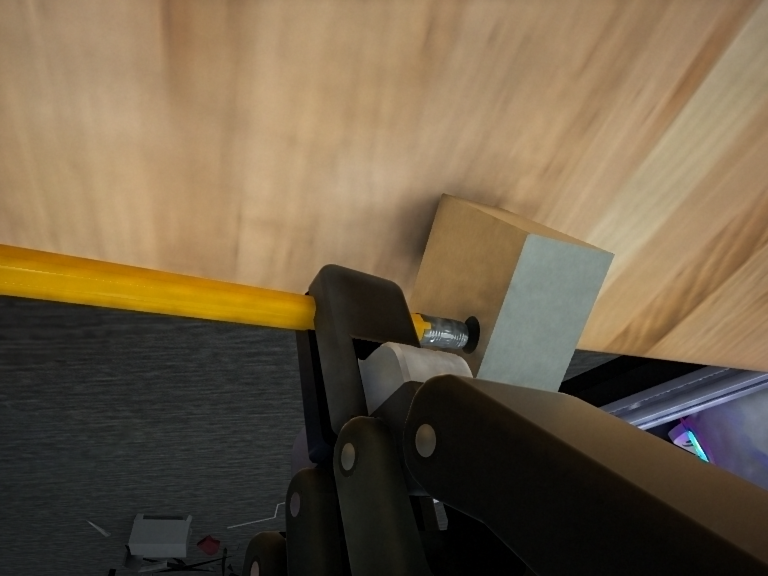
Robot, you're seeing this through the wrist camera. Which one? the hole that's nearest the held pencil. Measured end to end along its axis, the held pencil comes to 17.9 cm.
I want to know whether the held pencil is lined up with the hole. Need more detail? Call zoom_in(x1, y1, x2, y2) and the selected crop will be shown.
zoom_in(390, 280, 500, 390)
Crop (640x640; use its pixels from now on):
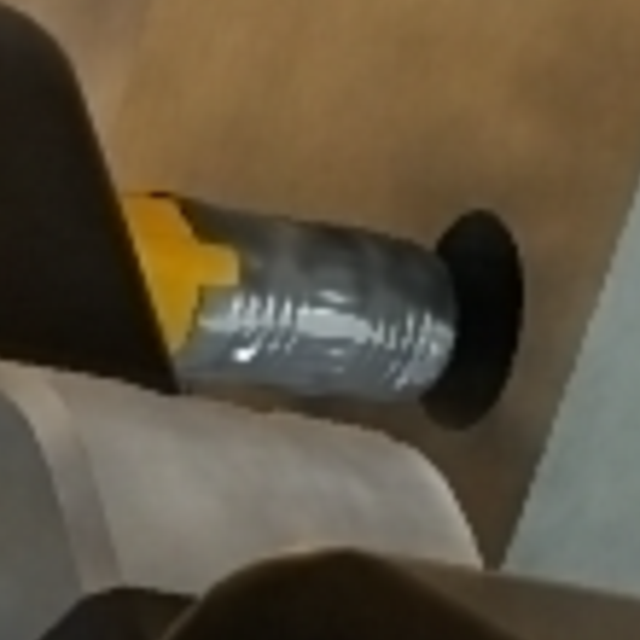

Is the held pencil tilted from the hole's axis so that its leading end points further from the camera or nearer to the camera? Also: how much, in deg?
19° further

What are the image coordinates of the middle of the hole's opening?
[465, 319]

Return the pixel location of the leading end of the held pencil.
[401, 321]

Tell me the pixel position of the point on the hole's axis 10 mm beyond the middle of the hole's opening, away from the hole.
[271, 287]

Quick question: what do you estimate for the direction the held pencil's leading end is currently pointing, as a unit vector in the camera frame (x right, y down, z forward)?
[0.80, 0.16, 0.58]

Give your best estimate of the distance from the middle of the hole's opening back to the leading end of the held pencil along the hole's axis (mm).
3.5

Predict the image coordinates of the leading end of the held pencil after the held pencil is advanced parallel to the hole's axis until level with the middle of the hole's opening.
[468, 332]

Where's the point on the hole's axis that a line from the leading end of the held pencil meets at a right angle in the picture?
[398, 308]
